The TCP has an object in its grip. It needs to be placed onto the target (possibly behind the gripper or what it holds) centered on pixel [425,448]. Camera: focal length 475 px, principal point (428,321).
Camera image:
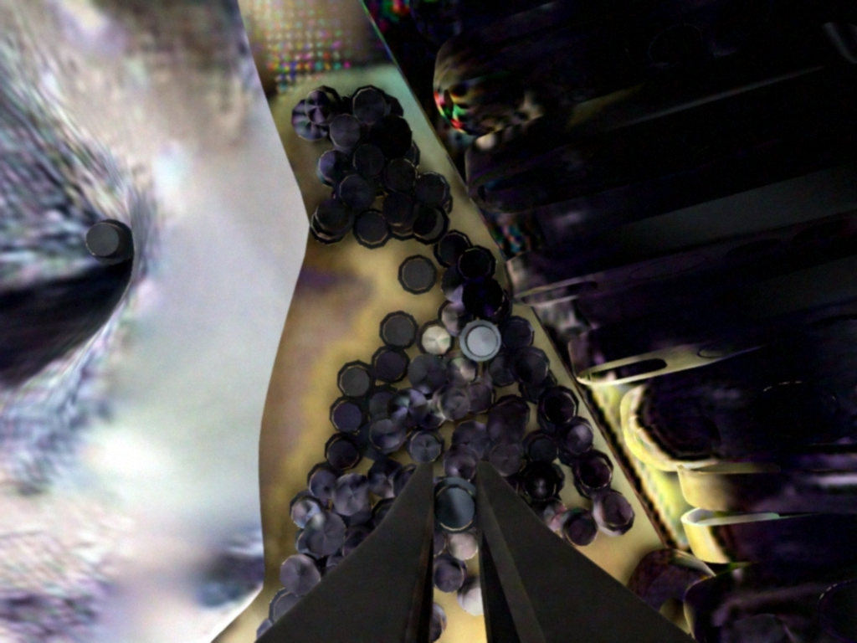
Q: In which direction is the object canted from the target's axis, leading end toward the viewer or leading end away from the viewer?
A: away

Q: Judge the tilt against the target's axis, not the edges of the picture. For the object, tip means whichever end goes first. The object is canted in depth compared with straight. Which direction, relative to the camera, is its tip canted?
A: Away from the camera

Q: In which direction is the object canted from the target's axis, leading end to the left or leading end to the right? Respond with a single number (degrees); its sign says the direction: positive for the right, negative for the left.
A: 1

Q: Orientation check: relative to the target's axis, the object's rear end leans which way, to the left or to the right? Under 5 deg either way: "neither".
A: neither

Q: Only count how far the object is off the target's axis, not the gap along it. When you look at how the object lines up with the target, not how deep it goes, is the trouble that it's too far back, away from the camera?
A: Yes

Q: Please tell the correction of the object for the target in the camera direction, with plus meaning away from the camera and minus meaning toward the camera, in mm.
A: -4.1 mm

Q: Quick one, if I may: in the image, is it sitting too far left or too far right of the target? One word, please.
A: right

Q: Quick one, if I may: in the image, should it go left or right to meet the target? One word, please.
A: left

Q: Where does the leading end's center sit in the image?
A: (454,504)

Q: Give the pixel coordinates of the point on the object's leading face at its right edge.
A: (480,499)

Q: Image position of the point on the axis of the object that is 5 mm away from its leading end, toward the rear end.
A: (455,508)

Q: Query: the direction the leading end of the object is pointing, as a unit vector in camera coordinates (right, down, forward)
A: [0.01, 0.19, 0.98]

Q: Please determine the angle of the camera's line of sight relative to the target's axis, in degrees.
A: 17

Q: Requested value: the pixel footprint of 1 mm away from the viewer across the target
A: 3.1

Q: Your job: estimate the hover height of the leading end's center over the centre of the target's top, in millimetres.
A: 35.2

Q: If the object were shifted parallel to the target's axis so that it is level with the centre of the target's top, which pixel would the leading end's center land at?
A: (444,458)

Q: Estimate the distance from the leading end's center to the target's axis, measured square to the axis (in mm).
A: 6.8
